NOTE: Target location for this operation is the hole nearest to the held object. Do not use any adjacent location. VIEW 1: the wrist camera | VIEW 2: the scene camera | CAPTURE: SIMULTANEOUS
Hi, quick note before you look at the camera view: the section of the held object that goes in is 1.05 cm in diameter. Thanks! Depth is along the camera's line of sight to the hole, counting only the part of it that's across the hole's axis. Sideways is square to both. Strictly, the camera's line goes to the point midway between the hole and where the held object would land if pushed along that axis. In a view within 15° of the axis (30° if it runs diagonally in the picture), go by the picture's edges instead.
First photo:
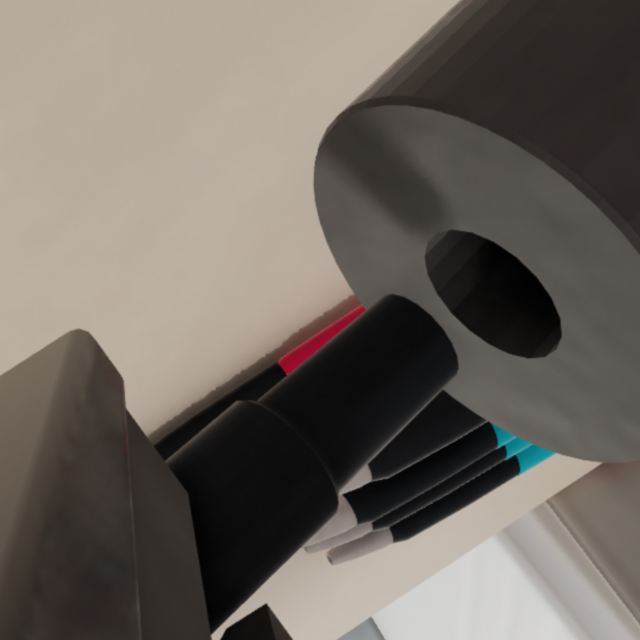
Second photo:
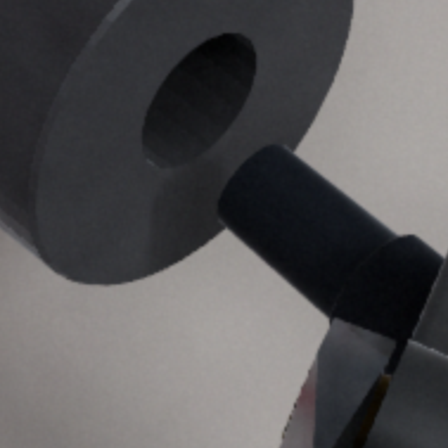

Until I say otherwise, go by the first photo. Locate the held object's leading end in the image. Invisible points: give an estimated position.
(416, 338)
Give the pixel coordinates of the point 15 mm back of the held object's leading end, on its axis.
(273, 468)
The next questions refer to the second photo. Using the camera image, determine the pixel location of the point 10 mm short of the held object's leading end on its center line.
(340, 258)
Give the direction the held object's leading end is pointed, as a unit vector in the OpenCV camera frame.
[-0.71, -0.57, 0.41]
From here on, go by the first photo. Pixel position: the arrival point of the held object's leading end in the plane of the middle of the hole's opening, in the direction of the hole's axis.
(481, 267)
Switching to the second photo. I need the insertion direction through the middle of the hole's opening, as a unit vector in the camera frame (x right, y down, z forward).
[-0.72, -0.52, 0.47]
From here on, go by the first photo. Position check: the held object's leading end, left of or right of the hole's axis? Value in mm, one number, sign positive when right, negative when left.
-2
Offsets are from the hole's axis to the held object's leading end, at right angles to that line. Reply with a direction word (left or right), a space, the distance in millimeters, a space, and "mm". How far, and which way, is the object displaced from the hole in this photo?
left 2 mm
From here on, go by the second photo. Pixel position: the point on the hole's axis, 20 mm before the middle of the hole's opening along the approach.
(376, 233)
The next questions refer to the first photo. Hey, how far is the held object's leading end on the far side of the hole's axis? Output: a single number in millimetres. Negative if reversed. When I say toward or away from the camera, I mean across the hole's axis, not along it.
-2
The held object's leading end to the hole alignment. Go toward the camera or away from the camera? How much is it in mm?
away, 2 mm
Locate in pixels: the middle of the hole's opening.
(491, 295)
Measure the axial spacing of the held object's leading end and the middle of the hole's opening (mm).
8 mm
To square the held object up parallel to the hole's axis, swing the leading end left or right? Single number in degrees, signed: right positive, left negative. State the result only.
-5
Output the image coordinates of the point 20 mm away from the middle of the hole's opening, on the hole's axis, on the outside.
(327, 476)
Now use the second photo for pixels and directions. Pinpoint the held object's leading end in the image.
(252, 184)
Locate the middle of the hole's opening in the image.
(199, 101)
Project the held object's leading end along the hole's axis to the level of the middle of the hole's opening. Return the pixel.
(182, 131)
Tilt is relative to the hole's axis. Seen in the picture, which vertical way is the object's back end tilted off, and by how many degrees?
Down, 3°
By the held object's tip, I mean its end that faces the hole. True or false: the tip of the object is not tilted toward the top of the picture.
False
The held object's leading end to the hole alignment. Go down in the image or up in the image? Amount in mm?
up, 3 mm
